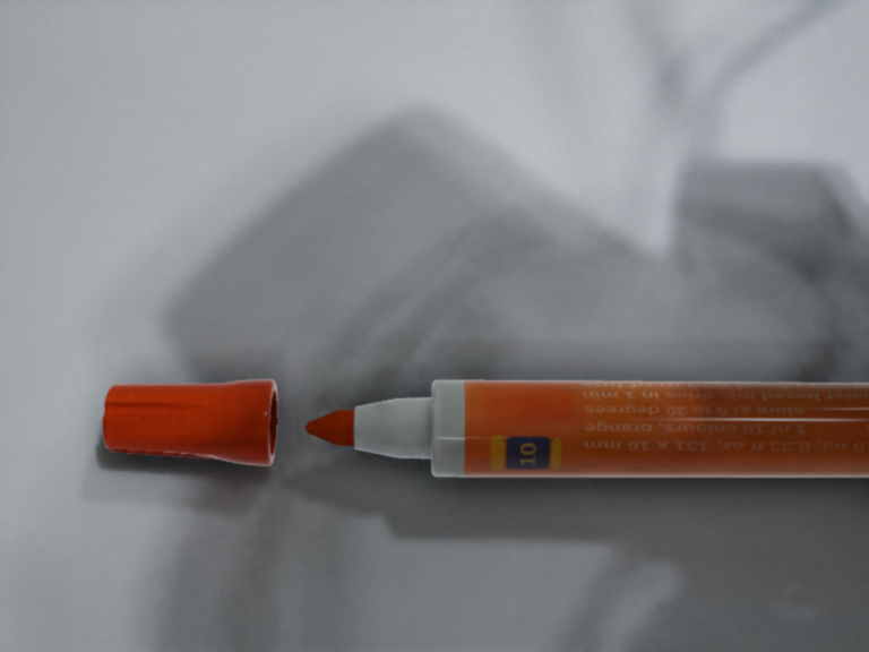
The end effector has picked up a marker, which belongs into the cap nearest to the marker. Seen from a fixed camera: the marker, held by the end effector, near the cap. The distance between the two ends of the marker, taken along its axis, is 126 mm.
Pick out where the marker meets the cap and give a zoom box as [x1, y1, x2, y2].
[220, 240, 480, 500]
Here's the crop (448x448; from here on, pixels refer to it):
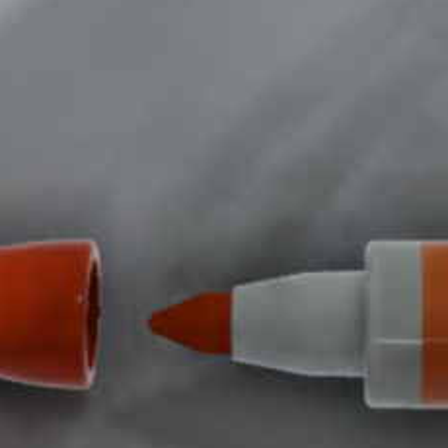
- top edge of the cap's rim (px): (94,258)
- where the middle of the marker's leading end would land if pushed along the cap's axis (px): (90,321)
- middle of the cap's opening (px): (92,314)
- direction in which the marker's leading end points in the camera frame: [-1.00, 0.00, 0.00]
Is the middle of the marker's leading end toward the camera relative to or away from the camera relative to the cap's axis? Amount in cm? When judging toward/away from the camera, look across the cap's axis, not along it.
toward, 0.2 cm
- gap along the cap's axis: 0.6 cm
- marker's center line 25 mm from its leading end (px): (400,323)
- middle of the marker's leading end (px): (146,323)
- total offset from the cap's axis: 0.2 cm
